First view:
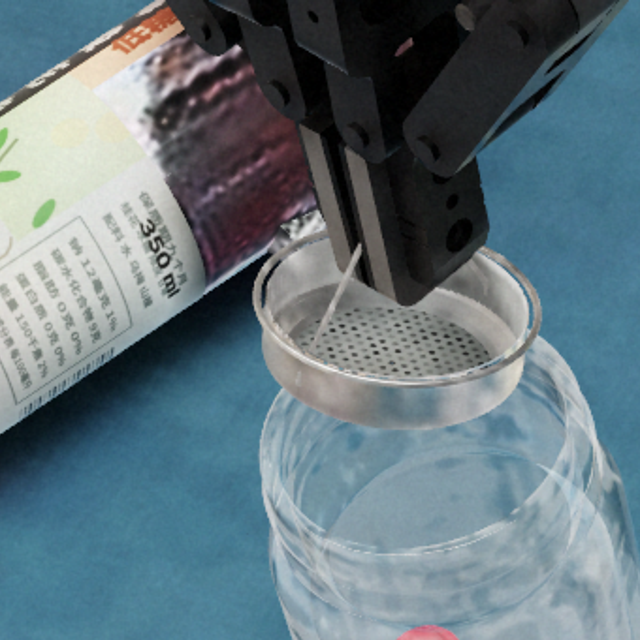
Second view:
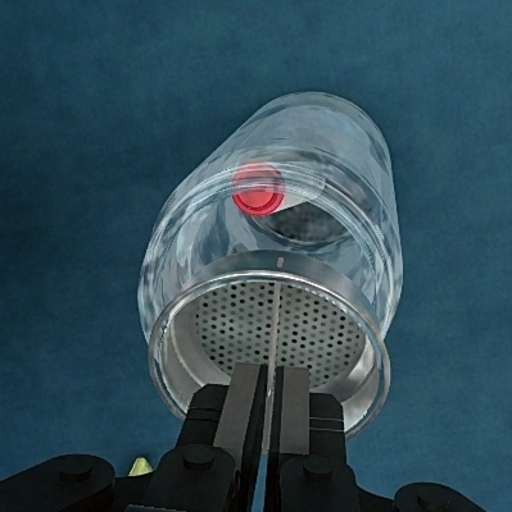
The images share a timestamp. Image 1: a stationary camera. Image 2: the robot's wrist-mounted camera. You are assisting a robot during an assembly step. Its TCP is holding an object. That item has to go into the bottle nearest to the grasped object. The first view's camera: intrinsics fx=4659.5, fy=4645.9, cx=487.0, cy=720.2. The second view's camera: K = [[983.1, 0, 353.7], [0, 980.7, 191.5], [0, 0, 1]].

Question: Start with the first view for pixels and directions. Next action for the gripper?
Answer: Swing the object's rear end 17° left and 11° to the near side, pivoting on its leading end. Move the object 0.46 cm to the near side. Then guide it straight in.

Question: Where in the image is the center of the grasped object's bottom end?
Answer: [391, 365]

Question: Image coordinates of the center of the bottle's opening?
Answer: [419, 430]

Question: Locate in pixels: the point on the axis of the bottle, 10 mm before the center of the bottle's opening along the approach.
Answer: [409, 394]

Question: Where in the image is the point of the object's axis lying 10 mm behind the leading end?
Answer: [396, 318]

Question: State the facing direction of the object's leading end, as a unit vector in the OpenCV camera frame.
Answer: [-0.09, 0.78, 0.62]

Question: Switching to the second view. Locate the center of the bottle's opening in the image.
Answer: [263, 303]

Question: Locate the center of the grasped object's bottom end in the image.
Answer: [277, 329]

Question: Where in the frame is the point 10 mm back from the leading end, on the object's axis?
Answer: [270, 359]

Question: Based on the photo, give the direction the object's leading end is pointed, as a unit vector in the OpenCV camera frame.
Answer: [0.07, -0.52, 0.85]

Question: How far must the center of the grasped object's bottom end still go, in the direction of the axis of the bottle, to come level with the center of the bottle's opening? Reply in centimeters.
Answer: 1.37 cm

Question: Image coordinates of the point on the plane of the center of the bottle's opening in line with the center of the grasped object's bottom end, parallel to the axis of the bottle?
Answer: [282, 310]

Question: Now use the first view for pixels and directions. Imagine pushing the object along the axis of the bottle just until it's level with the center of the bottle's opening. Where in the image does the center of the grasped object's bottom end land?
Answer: [405, 414]
